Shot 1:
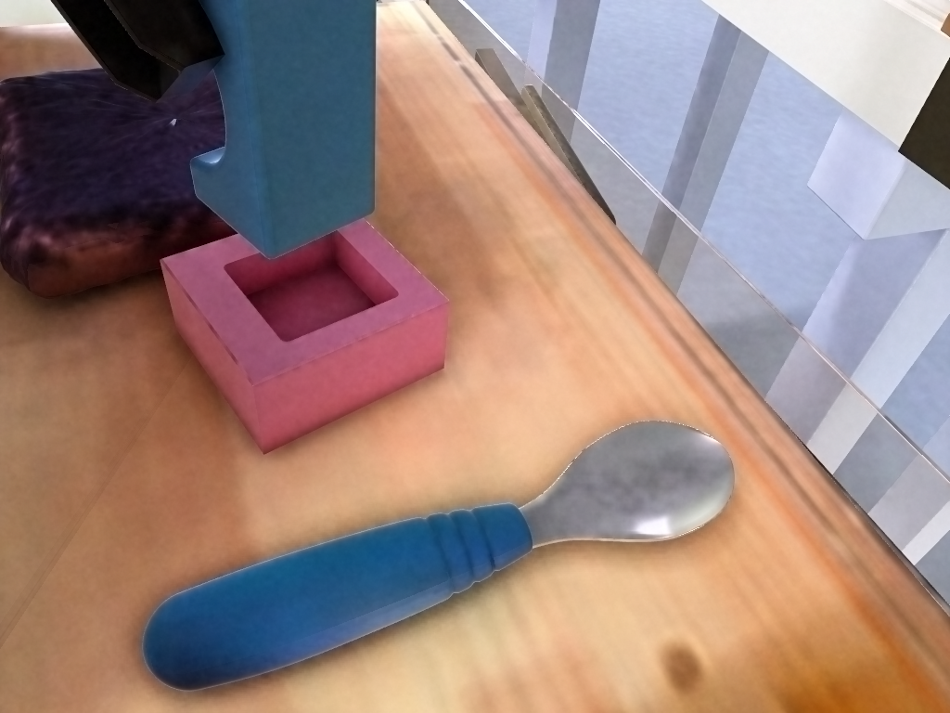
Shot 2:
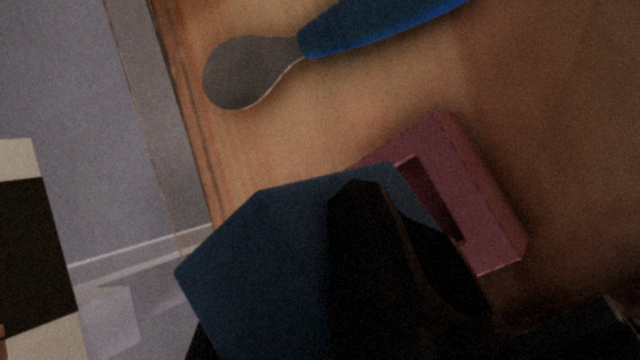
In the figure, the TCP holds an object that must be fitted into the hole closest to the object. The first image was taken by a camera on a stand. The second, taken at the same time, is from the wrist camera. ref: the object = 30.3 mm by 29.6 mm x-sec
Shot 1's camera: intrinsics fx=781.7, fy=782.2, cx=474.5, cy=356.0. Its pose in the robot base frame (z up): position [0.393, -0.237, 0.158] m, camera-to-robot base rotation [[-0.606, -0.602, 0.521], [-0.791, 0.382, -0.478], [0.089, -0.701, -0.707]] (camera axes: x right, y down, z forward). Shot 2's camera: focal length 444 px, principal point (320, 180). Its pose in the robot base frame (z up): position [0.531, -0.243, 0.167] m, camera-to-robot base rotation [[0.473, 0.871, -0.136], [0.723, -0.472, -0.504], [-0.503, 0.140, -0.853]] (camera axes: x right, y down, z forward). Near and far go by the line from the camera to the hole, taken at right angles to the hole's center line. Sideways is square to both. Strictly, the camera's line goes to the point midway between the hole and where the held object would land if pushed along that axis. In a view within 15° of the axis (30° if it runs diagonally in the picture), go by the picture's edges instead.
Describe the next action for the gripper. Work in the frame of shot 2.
Twist the object 7 deg clockwise, as seen from its back end. Move the object 4.7 mm away from the camera. Then push it straight in.
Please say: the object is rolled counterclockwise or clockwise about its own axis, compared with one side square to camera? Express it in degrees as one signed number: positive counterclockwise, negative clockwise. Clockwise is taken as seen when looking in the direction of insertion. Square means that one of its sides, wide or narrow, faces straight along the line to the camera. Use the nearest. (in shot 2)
5
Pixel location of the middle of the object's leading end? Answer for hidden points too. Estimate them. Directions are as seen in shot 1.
(286, 206)
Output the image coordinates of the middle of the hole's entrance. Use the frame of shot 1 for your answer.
(310, 280)
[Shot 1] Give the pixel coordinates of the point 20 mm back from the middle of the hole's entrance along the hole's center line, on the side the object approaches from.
(305, 215)
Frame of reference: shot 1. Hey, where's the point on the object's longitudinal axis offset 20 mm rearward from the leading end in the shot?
(279, 128)
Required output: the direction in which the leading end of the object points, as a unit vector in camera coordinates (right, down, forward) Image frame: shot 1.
[-0.10, 0.69, 0.72]
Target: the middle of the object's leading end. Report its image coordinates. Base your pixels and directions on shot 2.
(383, 229)
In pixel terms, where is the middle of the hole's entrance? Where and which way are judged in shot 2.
(399, 218)
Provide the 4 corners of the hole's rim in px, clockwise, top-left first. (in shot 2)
(339, 197), (414, 152), (468, 243), (385, 280)
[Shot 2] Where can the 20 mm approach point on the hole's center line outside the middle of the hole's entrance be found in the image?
(376, 232)
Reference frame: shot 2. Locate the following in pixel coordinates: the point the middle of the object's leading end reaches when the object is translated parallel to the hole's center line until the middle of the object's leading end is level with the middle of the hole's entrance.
(411, 212)
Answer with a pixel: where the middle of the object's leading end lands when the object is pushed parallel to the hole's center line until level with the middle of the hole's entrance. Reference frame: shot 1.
(294, 286)
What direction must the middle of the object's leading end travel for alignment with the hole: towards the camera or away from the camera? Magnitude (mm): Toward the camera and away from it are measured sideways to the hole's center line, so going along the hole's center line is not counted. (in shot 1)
2.0 mm away
